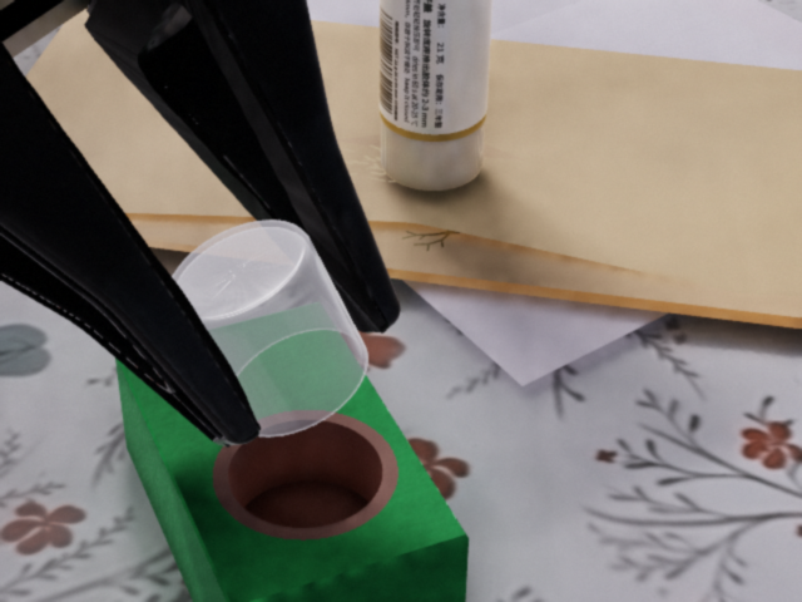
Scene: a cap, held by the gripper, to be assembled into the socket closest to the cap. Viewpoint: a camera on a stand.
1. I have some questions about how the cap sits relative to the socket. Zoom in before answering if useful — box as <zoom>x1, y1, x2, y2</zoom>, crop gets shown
<zoom>60, 142, 520, 602</zoom>
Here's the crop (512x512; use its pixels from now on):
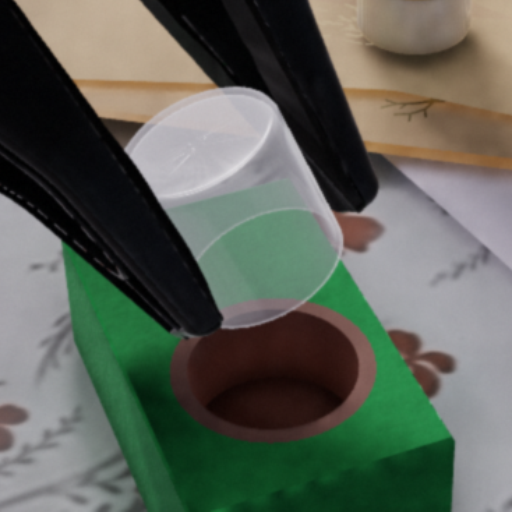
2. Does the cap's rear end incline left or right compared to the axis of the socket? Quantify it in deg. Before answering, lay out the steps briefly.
Bottom at (262, 266)
20 mm back along its center line: (210, 168)
If it were straight, that would be at (258, 161)
The difference has a component of 48.6 px left
At about 6.96 px/mm, that's 48.6 / 6.96 = 7.0 mm
Its rear end leans asin(7.0 / 20) = 20° that way, so its bottom points right
Answer: 20° left
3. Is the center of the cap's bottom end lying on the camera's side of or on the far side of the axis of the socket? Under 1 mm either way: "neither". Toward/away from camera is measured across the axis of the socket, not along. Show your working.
Bottom at (262, 266), socket at (273, 367)
Gap along the axis ≈ 19.3 mm
Pushed straight in, it lands at (266, 358)
Its miss has a component of 8.7 px away from the camera
Scale that way ≈ 4.45 px/mm
Offset = 8.7 / 4.45 = 2.0 mm
Answer: far side
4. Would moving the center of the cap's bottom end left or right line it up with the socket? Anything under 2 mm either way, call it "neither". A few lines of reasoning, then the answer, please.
Bottom at (262, 266), socket at (273, 367)
Gap along the axis ≈ 19.3 mm
Pushed straight in, it lands at (266, 358)
Its miss has a component of 6.6 px left
Scale that way ≈ 6.38 px/mm
Offset = 6.6 / 6.38 = 1.0 mm
Answer: neither
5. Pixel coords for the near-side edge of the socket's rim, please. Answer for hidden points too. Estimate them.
(275, 429)
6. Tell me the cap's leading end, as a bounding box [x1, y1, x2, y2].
[183, 206, 343, 329]
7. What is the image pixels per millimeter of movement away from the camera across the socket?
4.5
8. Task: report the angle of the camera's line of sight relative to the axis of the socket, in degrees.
46
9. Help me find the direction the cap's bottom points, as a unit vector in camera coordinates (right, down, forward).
[0.34, 0.73, 0.59]
